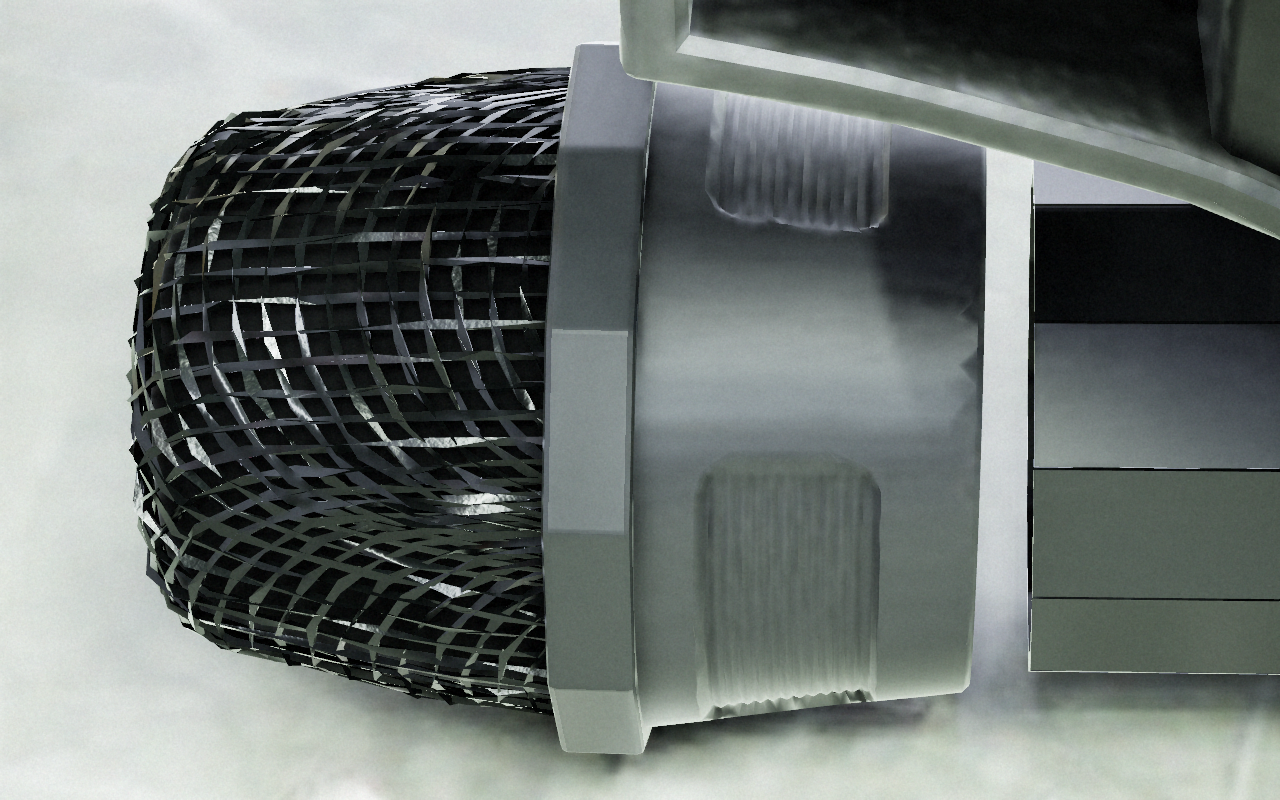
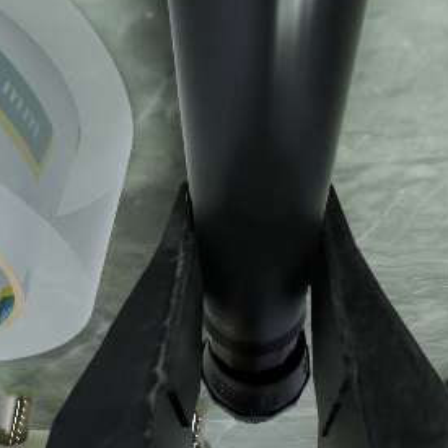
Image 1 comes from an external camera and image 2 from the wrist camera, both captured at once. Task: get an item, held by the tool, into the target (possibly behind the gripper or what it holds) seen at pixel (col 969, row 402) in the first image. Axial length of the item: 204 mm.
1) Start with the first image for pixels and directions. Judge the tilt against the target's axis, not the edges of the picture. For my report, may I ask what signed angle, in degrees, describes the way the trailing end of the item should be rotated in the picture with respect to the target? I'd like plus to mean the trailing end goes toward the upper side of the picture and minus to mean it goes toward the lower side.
-2°

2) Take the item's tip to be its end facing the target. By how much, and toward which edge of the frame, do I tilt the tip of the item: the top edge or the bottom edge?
2° toward the top edge

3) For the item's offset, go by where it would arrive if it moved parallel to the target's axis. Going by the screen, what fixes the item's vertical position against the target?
Bring it higher

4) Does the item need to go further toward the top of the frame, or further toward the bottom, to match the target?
Further toward the top

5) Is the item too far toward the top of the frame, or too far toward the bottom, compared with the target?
Too far toward the bottom

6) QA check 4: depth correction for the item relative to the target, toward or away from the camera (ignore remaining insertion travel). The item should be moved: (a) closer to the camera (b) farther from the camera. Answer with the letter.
a

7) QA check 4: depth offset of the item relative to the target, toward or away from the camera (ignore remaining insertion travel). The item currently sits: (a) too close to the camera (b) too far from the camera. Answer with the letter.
b

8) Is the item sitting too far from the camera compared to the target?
Yes
